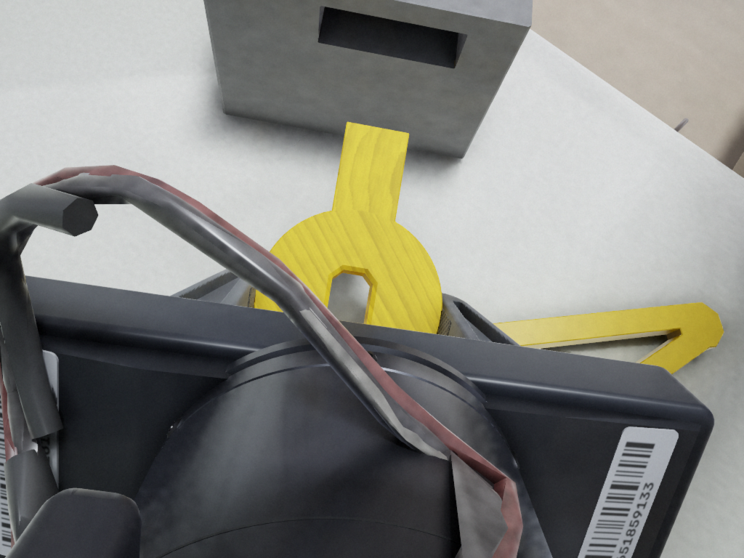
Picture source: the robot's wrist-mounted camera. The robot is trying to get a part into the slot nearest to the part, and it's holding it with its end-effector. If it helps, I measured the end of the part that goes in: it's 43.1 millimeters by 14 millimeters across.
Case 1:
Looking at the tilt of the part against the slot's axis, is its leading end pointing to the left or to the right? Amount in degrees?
right, 1°
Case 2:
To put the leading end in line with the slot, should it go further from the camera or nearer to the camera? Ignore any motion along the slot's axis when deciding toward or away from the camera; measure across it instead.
nearer
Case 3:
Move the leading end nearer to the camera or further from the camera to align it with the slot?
nearer
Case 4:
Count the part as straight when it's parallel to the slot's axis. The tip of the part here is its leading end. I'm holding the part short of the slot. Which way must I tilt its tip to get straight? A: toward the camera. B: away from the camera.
B
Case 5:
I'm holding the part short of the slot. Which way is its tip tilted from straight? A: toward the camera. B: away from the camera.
A
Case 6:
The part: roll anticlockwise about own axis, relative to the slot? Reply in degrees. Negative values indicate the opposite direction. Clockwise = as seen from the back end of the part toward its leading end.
0
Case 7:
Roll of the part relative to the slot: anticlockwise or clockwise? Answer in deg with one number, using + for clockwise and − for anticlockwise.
0
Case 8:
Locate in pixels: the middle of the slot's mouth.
(390, 38)
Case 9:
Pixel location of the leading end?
(376, 134)
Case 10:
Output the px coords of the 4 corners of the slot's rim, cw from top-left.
(319, 5), (467, 34), (454, 68), (317, 42)
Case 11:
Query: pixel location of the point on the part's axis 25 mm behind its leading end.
(362, 217)
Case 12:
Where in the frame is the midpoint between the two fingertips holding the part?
(348, 296)
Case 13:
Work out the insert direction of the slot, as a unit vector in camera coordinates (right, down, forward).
[0.13, -0.93, 0.35]
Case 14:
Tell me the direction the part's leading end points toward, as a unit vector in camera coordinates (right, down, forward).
[0.16, -0.98, 0.08]
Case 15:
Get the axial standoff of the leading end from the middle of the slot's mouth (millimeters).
33.5 mm
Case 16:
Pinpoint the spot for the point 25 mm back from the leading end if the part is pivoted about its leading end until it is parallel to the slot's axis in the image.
(365, 210)
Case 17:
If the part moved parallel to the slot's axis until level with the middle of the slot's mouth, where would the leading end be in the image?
(389, 43)
